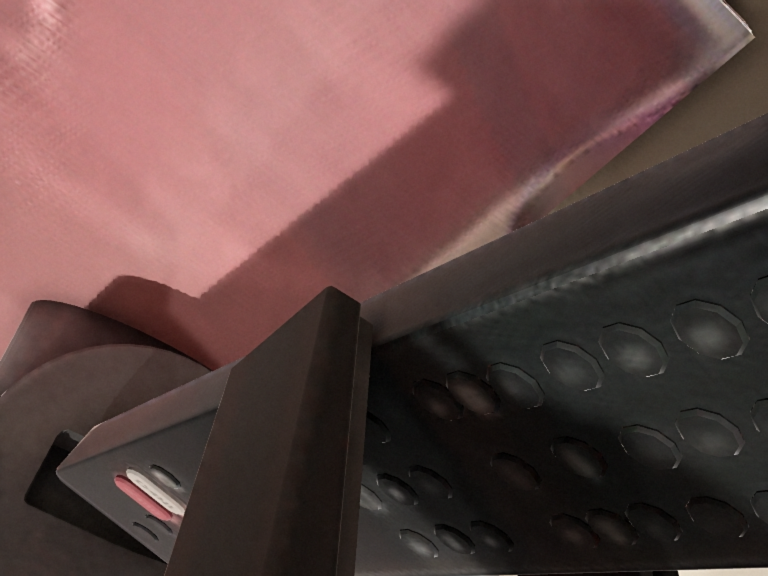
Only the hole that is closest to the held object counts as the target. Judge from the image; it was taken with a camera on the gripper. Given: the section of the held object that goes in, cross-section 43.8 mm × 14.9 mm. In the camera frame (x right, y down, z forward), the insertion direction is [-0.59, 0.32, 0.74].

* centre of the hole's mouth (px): (136, 506)
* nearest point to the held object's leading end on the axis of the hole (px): (141, 504)
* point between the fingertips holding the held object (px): (455, 431)
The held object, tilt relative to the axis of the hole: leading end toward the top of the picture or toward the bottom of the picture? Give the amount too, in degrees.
up, 2°
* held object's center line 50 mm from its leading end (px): (244, 484)
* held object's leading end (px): (143, 506)
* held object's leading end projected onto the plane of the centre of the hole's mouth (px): (137, 507)
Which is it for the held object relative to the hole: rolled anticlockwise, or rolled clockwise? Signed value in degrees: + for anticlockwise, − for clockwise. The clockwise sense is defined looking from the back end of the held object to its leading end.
-13
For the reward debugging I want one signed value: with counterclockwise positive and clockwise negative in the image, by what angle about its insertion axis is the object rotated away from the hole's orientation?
-13°
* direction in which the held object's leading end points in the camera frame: [-0.60, 0.28, 0.75]
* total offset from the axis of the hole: 1 mm
